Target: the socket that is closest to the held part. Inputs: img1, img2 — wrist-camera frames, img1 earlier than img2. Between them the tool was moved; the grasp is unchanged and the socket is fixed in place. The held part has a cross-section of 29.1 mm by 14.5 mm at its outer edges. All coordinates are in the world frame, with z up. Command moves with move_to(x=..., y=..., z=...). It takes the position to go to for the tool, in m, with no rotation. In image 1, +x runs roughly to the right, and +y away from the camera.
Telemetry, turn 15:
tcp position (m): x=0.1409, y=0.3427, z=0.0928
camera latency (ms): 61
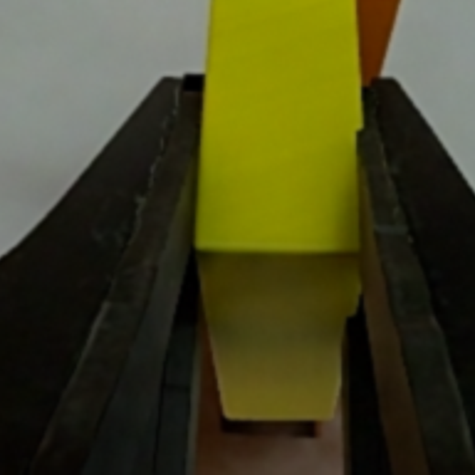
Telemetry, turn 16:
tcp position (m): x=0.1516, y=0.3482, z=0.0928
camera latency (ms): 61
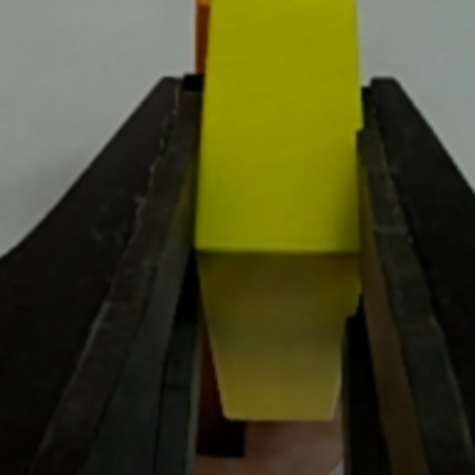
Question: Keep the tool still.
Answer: move_to(x=0.1516, y=0.3482, z=0.0928)
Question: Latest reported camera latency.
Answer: 61 ms
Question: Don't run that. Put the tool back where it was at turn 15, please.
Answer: move_to(x=0.1409, y=0.3427, z=0.0928)
